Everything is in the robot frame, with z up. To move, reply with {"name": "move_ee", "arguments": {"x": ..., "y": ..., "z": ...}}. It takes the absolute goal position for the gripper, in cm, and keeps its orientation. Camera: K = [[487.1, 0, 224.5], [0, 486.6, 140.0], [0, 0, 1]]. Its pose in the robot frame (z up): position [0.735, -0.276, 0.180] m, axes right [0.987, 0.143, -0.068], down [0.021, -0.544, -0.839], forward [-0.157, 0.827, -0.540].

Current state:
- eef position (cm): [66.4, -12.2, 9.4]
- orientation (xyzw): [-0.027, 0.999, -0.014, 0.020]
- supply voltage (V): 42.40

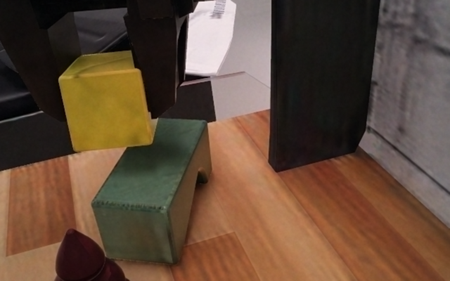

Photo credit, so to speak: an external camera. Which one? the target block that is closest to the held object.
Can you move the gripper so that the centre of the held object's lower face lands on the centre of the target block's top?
{"name": "move_ee", "arguments": {"x": 67.6, "y": -12.0, "z": 8.2}}
